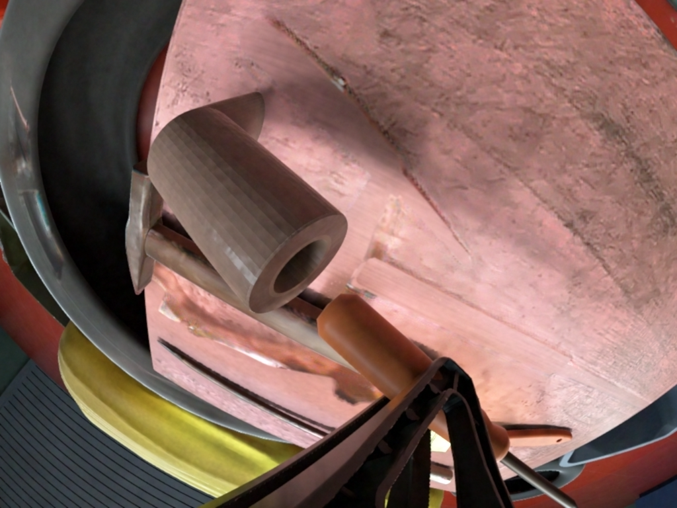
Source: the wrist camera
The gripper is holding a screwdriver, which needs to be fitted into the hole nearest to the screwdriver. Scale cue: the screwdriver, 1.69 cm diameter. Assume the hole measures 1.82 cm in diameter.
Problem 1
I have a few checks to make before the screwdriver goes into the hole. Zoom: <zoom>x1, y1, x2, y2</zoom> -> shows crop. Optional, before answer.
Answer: <zoom>240, 220, 510, 490</zoom>
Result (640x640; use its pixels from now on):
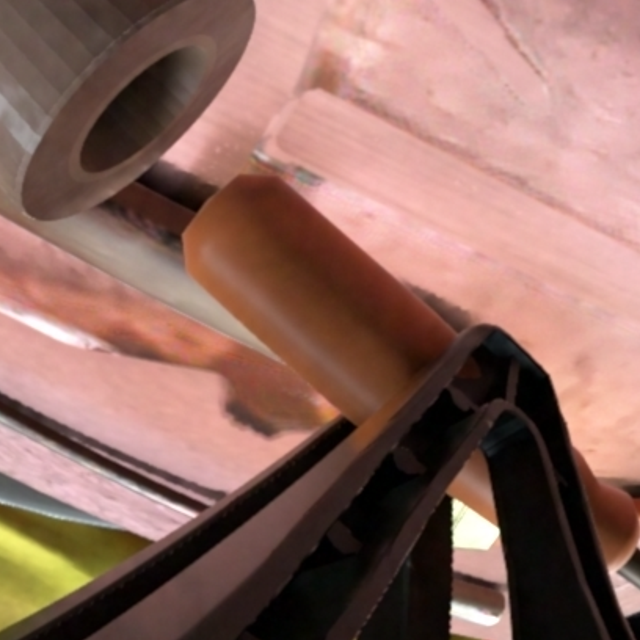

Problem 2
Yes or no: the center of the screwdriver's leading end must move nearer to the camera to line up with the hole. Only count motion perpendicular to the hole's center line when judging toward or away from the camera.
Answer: Yes

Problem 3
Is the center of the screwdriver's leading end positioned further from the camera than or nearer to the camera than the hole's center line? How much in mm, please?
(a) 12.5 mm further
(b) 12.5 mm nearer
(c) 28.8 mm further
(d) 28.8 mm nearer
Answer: a

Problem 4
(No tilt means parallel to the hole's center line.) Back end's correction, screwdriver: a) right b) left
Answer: b

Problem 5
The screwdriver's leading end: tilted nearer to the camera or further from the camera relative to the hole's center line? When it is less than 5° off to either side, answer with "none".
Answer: Nearer

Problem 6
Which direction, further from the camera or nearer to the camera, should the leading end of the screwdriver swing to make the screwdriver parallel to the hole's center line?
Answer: Further

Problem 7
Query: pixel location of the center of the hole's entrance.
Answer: (145, 111)

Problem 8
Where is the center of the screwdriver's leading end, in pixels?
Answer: (206, 200)

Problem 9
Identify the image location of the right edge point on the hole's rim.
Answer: (206, 51)

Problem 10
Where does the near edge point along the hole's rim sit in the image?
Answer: (123, 87)

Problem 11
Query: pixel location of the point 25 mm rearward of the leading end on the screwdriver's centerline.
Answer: (359, 336)

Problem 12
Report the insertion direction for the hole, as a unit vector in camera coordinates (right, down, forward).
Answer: [-0.70, -0.66, 0.28]

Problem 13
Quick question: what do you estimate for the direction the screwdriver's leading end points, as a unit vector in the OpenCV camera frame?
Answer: [-0.74, -0.67, 0.06]

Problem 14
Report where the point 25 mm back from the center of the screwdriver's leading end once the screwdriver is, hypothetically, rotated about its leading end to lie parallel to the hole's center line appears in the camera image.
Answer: (358, 349)

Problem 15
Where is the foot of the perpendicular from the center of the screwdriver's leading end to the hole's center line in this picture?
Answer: (203, 169)

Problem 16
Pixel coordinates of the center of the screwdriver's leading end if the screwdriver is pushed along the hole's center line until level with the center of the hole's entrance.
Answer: (156, 149)

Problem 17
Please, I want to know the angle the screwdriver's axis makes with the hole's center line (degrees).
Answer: 13
